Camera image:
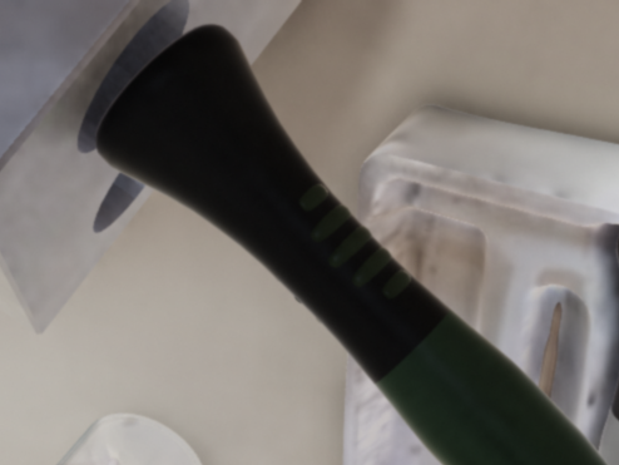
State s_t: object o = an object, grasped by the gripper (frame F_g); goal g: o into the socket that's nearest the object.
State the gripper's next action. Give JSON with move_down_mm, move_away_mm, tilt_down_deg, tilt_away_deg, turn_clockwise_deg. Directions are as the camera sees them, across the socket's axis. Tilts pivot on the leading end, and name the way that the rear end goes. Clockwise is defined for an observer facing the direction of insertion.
{"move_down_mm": 0.8, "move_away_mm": 5.6, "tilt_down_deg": -9, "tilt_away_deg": 1, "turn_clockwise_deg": 0}
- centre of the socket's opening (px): (134,76)
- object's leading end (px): (148,77)
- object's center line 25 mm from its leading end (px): (329,261)
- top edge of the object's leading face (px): (209,15)
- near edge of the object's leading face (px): (130,63)
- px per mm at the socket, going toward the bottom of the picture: 9.7
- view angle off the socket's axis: 77°
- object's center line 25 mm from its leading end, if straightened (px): (354,231)
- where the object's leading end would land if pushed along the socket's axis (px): (127,61)
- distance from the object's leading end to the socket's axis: 6 mm
